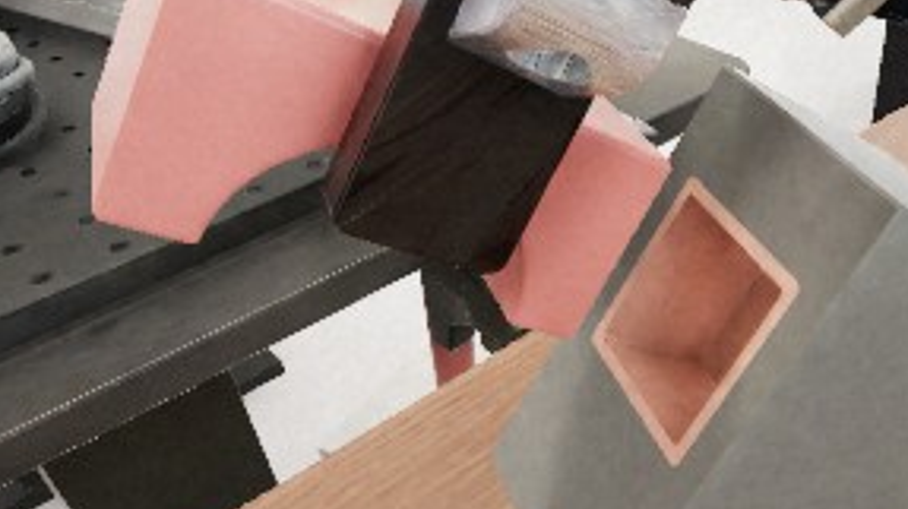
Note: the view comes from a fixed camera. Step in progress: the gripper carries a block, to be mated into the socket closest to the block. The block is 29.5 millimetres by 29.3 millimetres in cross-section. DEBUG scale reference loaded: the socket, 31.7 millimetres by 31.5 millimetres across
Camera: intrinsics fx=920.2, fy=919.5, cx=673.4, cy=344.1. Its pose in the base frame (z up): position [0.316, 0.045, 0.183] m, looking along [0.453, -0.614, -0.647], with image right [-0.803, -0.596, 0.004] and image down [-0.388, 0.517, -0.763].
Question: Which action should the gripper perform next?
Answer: Move the block 11.0 mm toward the bottom of the picture and 0.9 mm further from the camera. Then slide it straight in.
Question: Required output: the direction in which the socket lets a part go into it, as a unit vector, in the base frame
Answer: [-0.39, -0.73, -0.56]
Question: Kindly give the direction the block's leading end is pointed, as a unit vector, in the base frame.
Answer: [-0.39, -0.73, -0.56]
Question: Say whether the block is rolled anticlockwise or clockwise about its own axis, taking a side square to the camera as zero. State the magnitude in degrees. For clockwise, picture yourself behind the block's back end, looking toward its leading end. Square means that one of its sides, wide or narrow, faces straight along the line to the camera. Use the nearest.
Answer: Clockwise, 18°
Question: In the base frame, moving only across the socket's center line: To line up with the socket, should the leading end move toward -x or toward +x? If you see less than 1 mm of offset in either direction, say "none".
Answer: none
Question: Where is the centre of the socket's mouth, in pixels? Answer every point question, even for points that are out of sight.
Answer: (683, 315)
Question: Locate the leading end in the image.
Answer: (583, 208)
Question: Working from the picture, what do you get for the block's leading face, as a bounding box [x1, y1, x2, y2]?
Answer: [508, 82, 677, 344]
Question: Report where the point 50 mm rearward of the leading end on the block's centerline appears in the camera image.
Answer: (226, 78)
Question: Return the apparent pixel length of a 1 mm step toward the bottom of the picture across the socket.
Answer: 6.0
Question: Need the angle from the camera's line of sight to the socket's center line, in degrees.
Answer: 50°
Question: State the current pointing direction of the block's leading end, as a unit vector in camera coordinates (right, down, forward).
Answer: [0.75, 0.20, 0.64]
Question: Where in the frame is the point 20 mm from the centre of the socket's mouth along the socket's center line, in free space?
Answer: (587, 286)
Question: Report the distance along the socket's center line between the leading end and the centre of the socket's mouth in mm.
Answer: 25.4 mm
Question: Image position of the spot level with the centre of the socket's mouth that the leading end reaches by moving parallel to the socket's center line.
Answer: (707, 253)
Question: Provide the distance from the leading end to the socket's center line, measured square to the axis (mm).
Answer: 11.0 mm
